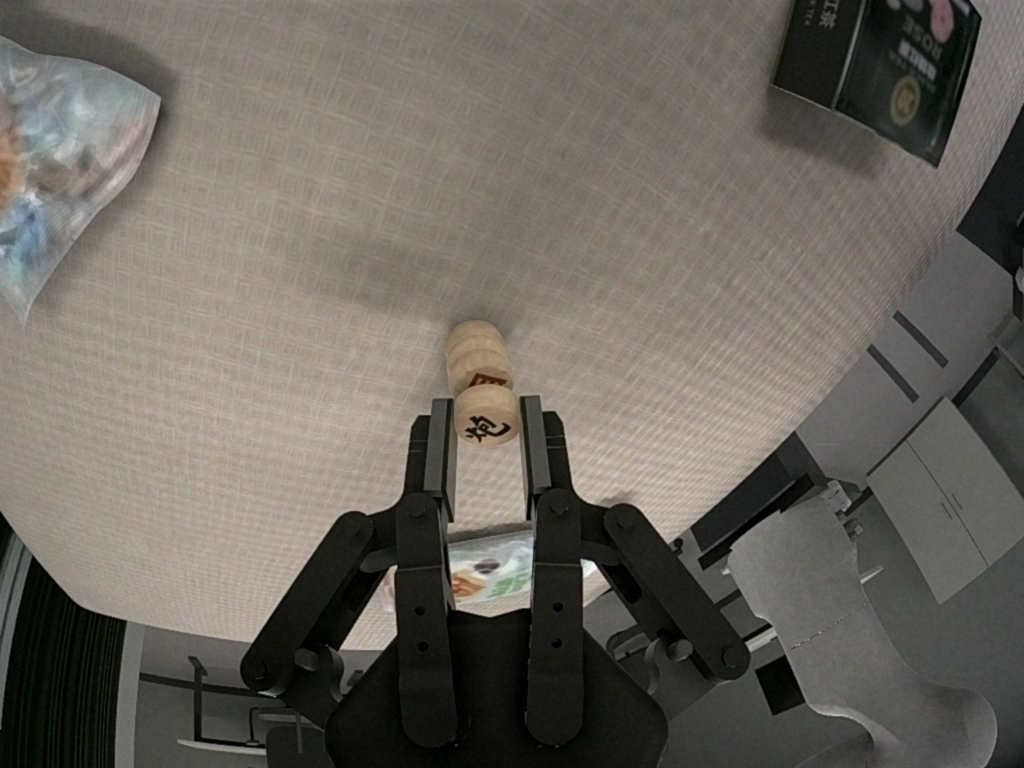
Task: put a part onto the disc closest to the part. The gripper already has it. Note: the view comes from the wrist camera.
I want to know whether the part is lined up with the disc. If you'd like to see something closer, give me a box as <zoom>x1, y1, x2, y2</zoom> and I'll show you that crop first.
<zoom>450, 340, 570, 460</zoom>
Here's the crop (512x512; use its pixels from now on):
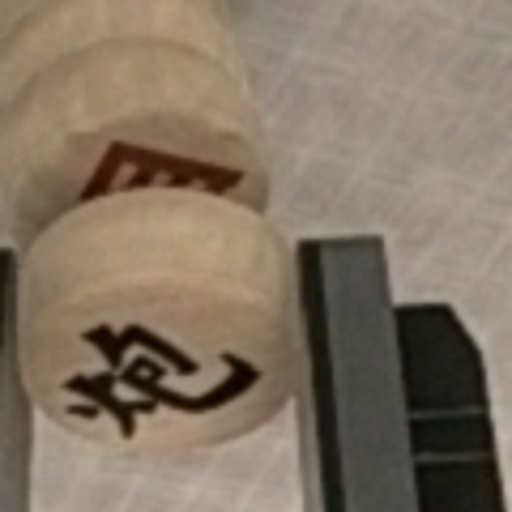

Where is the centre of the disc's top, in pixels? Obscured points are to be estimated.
(142, 212)

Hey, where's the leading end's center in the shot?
(160, 275)

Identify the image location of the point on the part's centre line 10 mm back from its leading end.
(161, 368)

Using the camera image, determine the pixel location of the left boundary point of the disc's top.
(12, 245)

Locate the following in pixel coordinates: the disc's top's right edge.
(273, 179)

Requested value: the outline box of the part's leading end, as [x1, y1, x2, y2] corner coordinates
[21, 179, 299, 361]

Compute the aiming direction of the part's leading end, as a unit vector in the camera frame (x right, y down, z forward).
[-0.05, -0.73, 0.69]

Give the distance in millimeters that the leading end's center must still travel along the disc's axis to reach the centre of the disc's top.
7.4 mm

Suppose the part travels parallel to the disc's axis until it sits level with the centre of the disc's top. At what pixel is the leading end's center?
(145, 214)
